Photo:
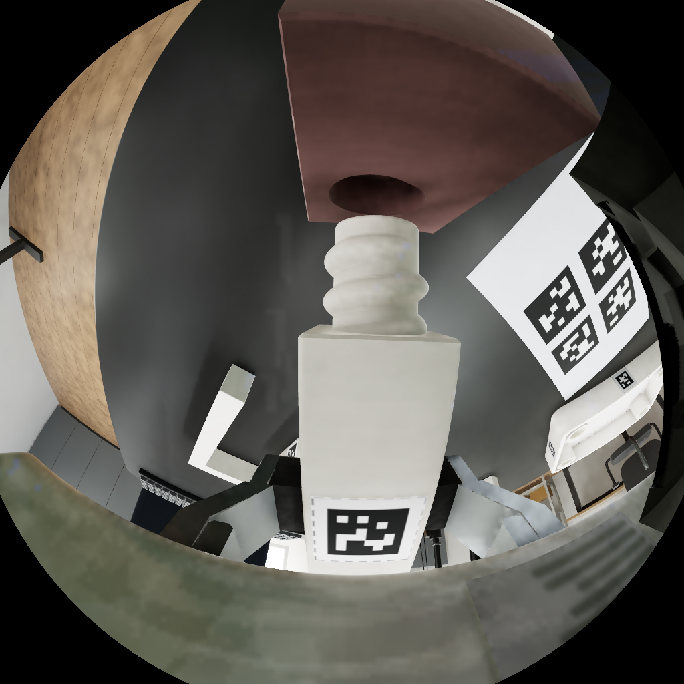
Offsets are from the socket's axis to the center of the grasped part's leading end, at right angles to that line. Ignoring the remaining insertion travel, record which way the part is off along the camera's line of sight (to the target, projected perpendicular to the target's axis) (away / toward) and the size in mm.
Toward, 3 mm
